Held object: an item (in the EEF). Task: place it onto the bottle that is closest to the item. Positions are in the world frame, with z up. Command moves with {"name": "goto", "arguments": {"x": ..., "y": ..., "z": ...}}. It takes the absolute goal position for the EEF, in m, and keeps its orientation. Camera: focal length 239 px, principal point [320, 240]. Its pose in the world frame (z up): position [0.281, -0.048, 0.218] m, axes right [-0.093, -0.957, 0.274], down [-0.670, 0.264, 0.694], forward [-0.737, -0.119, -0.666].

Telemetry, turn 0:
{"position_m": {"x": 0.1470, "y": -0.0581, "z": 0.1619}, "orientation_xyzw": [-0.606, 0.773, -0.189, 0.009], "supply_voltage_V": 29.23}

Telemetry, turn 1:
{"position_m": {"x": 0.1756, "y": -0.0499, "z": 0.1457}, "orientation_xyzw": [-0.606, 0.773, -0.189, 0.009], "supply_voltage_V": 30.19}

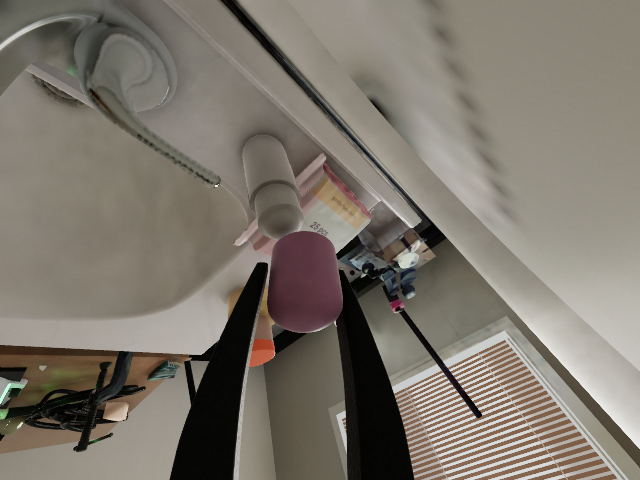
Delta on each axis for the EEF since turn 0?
{"x": 0.0286, "y": 0.0082, "z": -0.0162}
